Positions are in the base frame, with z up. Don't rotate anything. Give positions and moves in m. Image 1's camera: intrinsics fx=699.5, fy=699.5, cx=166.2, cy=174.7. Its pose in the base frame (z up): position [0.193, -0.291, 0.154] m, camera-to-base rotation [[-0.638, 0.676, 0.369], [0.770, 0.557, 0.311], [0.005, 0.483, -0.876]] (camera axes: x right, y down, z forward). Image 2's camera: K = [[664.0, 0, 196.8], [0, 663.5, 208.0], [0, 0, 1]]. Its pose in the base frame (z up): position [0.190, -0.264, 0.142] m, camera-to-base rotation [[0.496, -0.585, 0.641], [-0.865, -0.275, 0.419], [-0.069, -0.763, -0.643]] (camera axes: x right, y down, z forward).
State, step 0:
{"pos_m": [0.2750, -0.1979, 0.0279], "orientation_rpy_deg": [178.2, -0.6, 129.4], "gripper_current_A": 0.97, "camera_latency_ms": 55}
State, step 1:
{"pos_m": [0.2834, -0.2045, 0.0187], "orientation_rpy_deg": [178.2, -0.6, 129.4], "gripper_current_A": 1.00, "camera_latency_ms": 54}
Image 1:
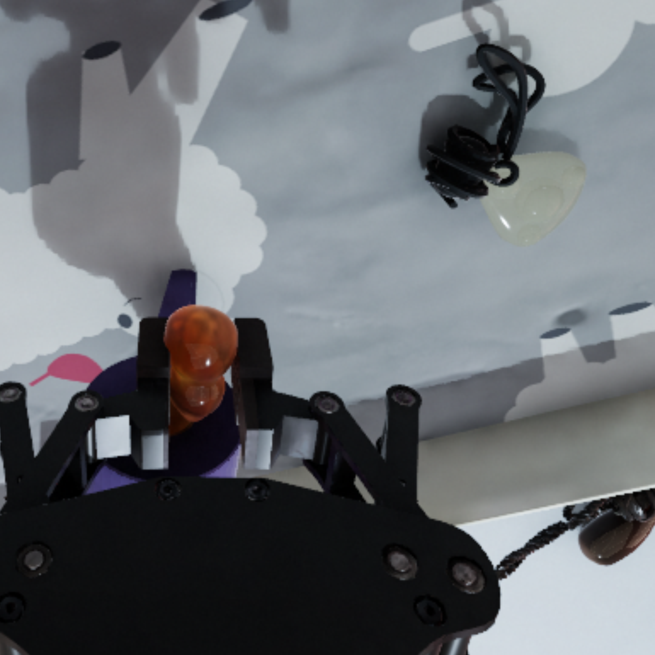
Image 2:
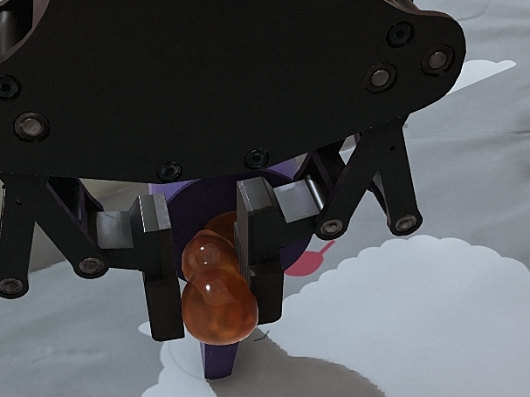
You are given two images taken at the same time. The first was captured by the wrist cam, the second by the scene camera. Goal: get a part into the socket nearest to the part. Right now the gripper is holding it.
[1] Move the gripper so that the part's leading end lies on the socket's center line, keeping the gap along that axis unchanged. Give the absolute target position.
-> [0.2881, -0.2110, 0.0170]

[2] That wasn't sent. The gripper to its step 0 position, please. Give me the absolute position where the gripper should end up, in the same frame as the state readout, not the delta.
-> [0.2750, -0.1979, 0.0279]
